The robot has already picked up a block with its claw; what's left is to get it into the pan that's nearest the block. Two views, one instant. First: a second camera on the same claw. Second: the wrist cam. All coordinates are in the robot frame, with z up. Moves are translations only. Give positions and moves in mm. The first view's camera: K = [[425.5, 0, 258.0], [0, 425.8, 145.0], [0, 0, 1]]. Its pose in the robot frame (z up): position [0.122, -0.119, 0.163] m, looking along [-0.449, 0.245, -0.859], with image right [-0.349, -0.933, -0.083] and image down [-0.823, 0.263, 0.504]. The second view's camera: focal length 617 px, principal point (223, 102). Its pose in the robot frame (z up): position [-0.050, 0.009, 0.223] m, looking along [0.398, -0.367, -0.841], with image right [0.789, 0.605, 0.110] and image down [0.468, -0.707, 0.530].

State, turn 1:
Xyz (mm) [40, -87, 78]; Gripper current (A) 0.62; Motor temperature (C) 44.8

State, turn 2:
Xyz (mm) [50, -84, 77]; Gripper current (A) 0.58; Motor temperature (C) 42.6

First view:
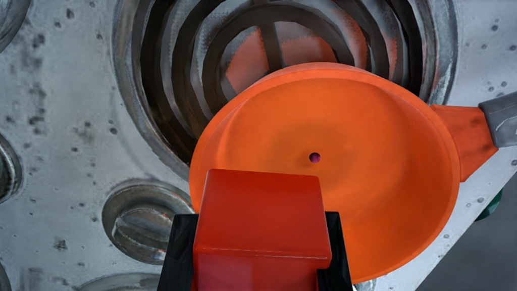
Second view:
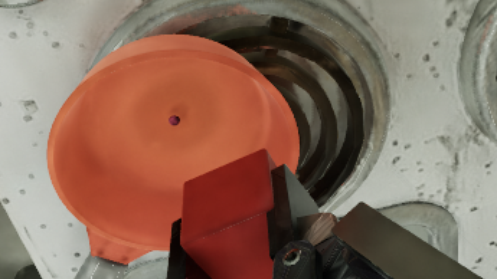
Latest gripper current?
0.58 A

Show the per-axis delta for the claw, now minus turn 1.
[10, 3, -1]
